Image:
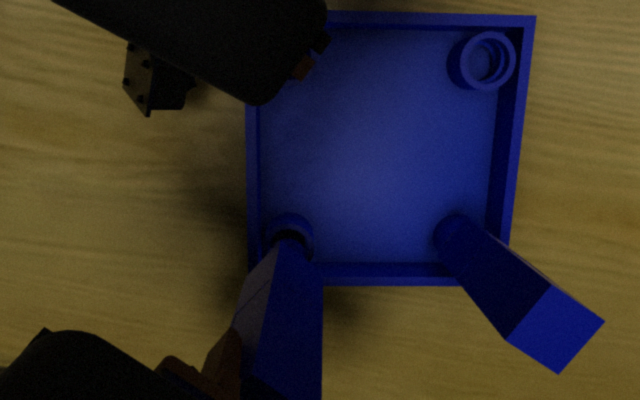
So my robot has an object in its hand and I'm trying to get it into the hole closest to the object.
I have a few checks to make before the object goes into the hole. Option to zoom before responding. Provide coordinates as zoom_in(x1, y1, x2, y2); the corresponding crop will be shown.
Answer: zoom_in(200, 210, 350, 360)
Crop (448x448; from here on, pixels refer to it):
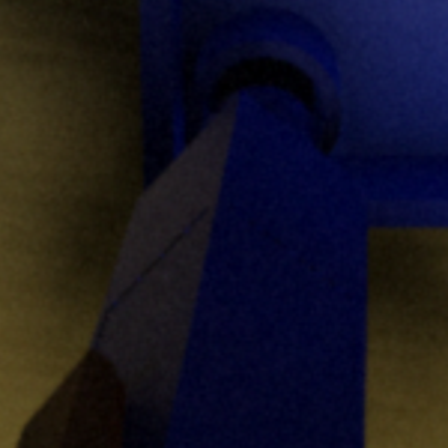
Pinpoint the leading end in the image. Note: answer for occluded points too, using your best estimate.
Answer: (263, 131)
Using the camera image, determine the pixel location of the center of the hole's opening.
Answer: (263, 115)
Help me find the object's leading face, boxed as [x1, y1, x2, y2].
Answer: [211, 83, 314, 177]
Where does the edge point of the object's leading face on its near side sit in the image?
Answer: (266, 83)
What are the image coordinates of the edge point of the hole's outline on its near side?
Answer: (268, 56)
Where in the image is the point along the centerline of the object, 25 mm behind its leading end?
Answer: (252, 195)
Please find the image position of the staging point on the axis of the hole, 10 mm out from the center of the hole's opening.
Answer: (262, 132)
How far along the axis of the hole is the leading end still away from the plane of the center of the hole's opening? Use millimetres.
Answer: 10.0 mm
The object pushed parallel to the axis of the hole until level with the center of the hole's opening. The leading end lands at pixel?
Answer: (264, 113)
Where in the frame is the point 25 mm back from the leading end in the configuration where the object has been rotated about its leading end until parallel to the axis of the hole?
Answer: (259, 180)
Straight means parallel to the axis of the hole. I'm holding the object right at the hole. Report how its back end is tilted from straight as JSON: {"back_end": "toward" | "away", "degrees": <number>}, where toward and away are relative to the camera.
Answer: {"back_end": "away", "degrees": 7}
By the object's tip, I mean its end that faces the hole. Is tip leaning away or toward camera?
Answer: toward
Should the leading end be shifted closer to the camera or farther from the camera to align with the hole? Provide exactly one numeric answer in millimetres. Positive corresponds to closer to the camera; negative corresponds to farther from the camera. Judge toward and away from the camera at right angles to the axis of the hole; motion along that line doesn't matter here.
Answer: -0.2
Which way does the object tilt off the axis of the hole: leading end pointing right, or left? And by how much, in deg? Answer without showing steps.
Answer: 2° right
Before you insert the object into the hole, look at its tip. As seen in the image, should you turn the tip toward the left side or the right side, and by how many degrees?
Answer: The left side, 2 degrees
